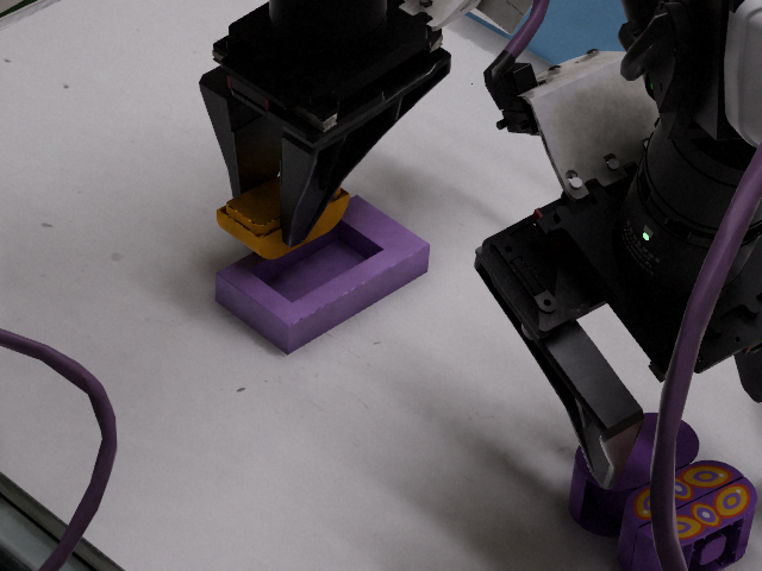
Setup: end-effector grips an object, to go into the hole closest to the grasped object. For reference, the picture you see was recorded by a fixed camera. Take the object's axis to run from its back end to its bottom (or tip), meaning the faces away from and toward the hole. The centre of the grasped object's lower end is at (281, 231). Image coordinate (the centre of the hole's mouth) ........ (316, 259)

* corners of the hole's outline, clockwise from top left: (247, 270), (339, 218), (384, 249), (291, 302)
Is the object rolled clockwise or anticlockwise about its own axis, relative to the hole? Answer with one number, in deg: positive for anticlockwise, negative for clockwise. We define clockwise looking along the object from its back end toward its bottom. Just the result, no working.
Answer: 0
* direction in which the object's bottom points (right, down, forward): [-0.09, 0.79, 0.61]
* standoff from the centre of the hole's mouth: 5.4 mm
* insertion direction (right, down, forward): [-0.06, 0.76, 0.65]
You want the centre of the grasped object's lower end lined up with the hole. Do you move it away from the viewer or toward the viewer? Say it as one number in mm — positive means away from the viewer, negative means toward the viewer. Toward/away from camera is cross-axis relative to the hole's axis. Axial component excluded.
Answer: -15.3
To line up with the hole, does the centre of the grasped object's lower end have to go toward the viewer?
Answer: yes
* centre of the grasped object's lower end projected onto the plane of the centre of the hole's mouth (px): (281, 239)
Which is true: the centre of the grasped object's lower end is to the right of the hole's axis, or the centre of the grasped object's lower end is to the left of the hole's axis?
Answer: left
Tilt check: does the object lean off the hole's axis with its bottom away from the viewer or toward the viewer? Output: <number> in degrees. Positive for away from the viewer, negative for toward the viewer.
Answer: -2
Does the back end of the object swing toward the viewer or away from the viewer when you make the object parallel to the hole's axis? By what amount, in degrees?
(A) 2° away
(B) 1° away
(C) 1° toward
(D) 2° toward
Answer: D
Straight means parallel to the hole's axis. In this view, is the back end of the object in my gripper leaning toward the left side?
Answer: No
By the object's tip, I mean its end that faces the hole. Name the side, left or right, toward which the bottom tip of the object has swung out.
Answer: left
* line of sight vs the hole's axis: 50°
